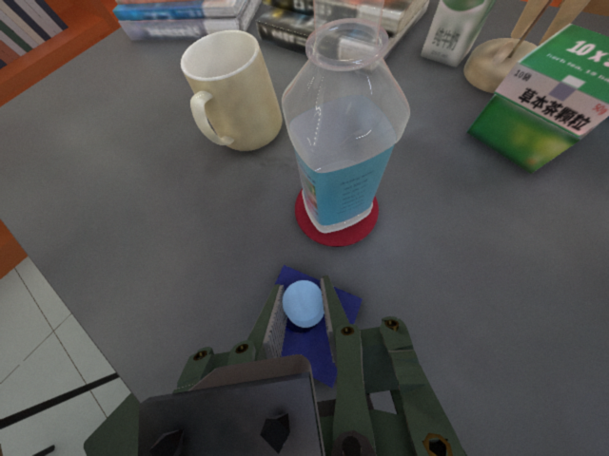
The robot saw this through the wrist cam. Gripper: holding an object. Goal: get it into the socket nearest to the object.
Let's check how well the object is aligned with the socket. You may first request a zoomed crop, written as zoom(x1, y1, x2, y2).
zoom(260, 260, 360, 360)
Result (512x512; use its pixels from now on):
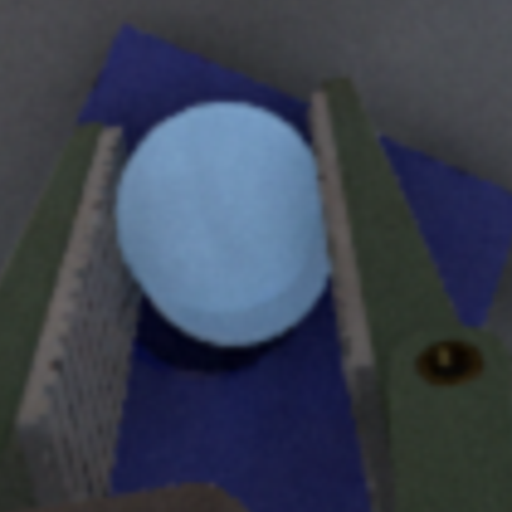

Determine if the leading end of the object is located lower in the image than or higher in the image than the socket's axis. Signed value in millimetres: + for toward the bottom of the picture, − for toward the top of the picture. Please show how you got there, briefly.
Leading end at (236, 237), socket at (201, 254)
Gap along the axis ≈ 6.7 mm
Pushed straight in, it lands at (240, 238)
Its miss has a component of 15.7 px toward the top of the picture
Scale that way ≈ 6.53 px/mm
Offset = 15.7 / 6.53 = 2.4 mm
Answer: -2.4

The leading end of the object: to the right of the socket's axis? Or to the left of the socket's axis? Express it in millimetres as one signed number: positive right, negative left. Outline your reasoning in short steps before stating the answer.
Leading end at (236, 237), socket at (201, 254)
Gap along the axis ≈ 6.7 mm
Pushed straight in, it lands at (240, 238)
Its miss has a component of 38.9 px right
Scale that way ≈ 6.06 px/mm
Offset = 38.9 / 6.06 = 6.4 mm
Answer: 6.4

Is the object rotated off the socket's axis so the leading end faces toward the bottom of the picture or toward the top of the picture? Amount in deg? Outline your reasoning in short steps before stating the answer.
Leading end at (236, 237)
10 mm back along its center line: (226, 219)
If it were straight, that would be at (229, 236)
The difference has a component of 17.0 px toward the top of the picture
At about 7.08 px/mm, that's 17.0 / 7.08 = 2.4 mm
Its tail end leans asin(2.4 / 10) = 14° that way, so its leading end points toward the bottom of the picture
Answer: 14° down
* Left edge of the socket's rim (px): (90, 254)
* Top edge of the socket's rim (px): (202, 137)
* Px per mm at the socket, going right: 6.1
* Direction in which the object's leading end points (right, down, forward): [0.15, 0.58, 0.80]
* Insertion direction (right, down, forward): [0.11, 0.37, 0.92]
